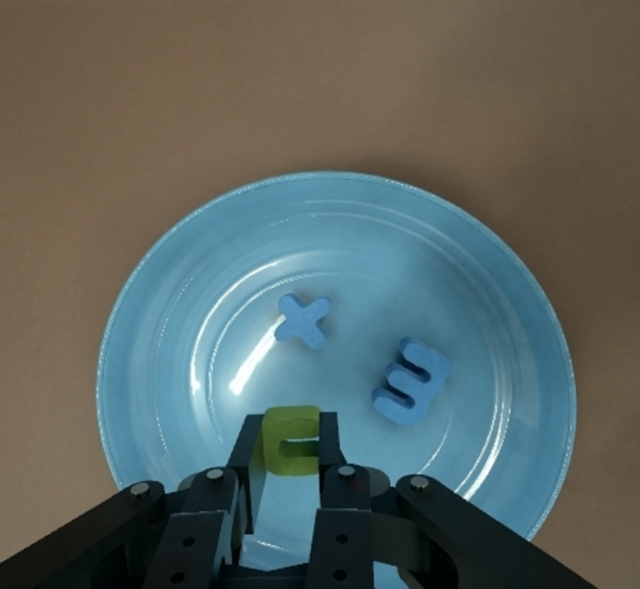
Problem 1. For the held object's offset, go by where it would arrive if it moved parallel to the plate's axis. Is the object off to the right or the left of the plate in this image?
The left
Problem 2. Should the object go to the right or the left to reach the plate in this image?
The right
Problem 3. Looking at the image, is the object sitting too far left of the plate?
Yes
